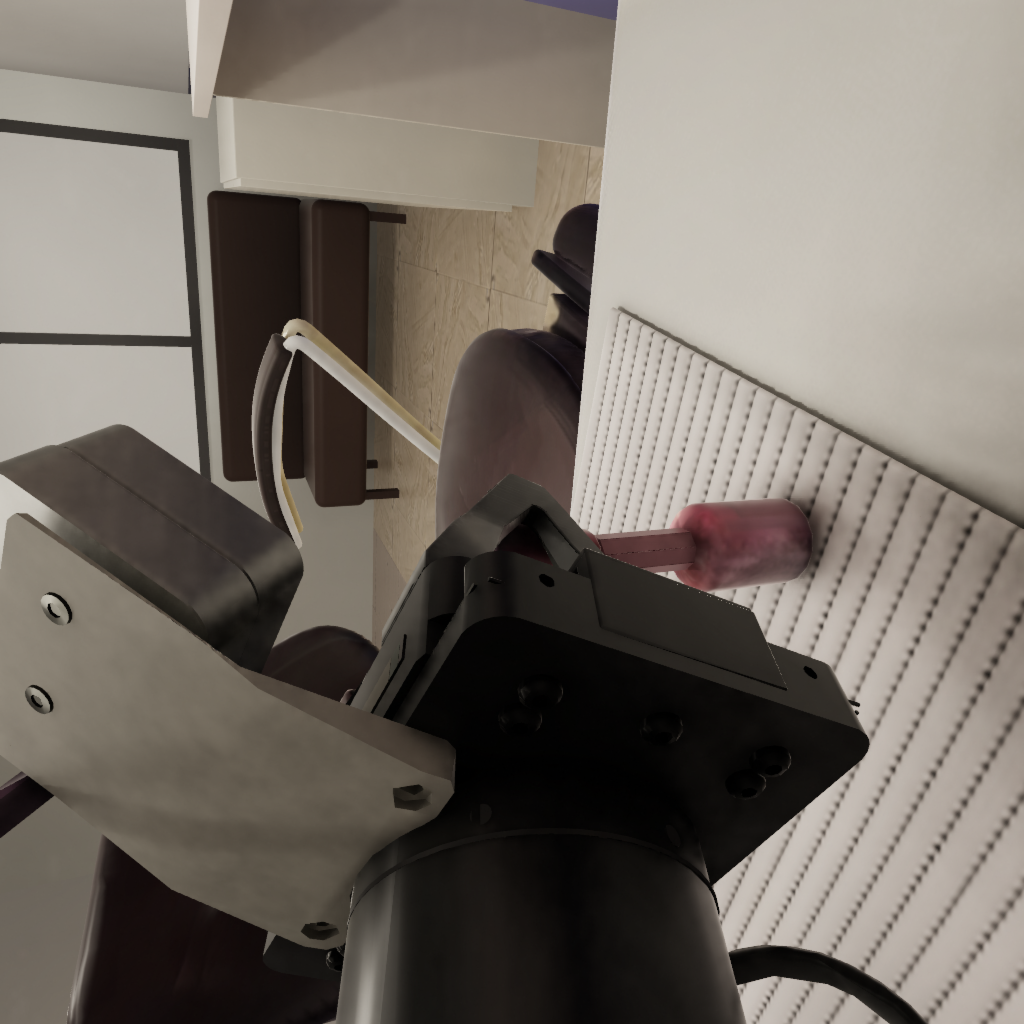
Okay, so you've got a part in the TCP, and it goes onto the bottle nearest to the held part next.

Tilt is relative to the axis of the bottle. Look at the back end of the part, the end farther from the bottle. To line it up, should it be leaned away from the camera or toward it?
Away
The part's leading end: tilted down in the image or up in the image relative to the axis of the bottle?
Down
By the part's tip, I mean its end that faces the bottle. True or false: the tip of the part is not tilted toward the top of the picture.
True
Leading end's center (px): (584, 558)
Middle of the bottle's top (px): (594, 557)
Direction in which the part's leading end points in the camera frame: [0.83, 0.12, 0.55]
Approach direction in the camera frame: [0.92, -0.06, 0.38]
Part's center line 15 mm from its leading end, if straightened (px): (534, 562)
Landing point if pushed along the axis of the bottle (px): (594, 557)
